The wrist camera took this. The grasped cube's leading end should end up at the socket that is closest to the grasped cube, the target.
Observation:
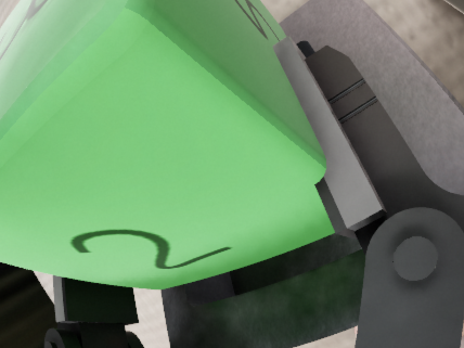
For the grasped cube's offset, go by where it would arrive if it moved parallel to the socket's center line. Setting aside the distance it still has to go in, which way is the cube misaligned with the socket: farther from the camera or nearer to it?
Farther

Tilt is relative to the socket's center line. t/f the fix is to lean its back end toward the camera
false

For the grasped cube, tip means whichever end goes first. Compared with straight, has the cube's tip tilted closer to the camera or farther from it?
Farther from the camera.
